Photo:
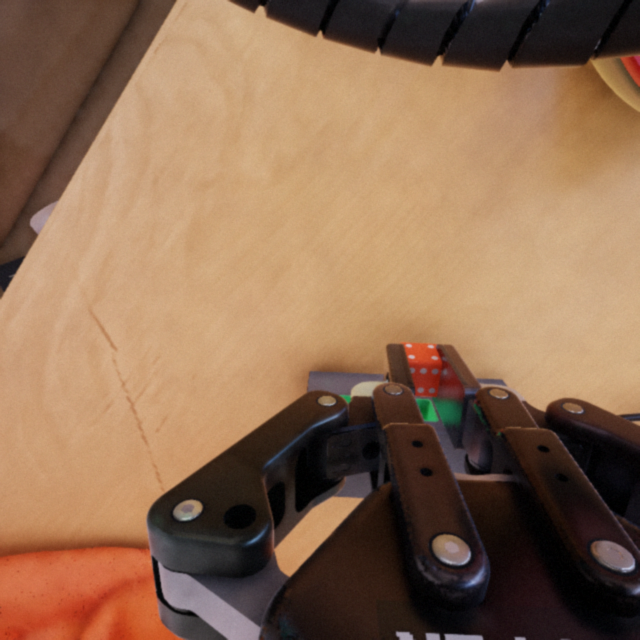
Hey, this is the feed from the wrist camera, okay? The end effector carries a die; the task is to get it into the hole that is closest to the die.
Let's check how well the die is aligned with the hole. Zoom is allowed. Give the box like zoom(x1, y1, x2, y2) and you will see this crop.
zoom(350, 310, 510, 470)
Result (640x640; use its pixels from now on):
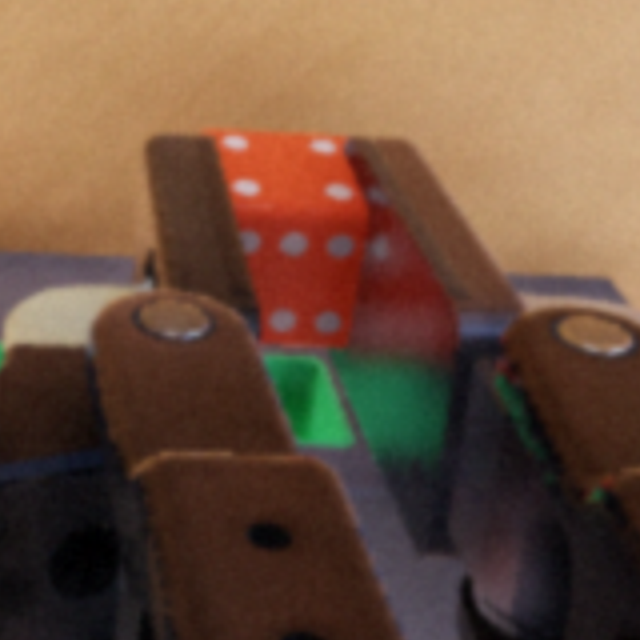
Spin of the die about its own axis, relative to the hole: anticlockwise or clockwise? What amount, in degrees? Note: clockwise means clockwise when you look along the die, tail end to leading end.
1° clockwise
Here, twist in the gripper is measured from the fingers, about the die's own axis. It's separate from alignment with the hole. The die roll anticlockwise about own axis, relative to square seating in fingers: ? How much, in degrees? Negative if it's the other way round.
-1
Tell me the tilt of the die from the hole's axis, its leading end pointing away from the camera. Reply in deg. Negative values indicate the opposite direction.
7
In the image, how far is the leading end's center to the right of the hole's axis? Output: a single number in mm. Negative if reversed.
0.4
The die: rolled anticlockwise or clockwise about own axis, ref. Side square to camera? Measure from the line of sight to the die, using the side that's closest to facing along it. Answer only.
anticlockwise
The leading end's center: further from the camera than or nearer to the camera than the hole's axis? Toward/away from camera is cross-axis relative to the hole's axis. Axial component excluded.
nearer
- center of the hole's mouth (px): (252, 396)
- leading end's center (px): (266, 304)
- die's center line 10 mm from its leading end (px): (279, 215)
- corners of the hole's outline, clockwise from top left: (163, 353), (316, 360), (348, 442), (182, 435)
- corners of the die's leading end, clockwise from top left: (179, 256), (333, 264), (361, 356), (194, 348)
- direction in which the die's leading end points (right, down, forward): [-0.02, 0.90, 0.44]
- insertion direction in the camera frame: [-0.03, 0.94, 0.33]
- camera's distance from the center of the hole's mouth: 18.6 cm
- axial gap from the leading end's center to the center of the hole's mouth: 12.6 mm
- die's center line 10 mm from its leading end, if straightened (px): (277, 209)
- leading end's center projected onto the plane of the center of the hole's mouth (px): (253, 419)
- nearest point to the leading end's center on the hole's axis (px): (264, 283)
